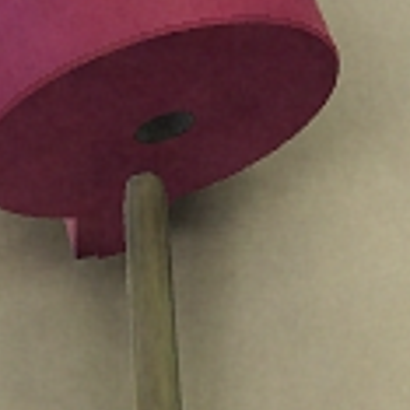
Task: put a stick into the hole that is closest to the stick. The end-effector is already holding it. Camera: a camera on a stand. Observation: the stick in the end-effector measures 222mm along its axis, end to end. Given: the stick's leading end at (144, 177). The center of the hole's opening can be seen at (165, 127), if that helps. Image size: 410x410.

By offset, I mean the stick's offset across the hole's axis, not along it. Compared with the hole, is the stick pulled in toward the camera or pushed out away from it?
Pushed out

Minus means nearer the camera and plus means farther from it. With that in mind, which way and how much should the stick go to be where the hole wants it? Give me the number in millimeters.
-5.4 mm

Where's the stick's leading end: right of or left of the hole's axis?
Left

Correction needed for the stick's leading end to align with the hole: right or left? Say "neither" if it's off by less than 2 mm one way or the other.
Right

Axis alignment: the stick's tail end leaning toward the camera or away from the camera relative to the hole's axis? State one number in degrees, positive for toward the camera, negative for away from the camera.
-1.5

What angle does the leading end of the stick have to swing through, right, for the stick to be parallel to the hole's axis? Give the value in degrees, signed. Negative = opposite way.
-13.2

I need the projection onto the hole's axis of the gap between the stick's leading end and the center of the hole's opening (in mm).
2.4 mm

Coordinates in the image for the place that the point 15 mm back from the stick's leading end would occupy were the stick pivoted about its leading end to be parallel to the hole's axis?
(184, 300)

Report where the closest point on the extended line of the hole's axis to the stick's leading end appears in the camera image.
(171, 146)

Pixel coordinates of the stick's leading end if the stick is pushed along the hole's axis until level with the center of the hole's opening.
(138, 158)
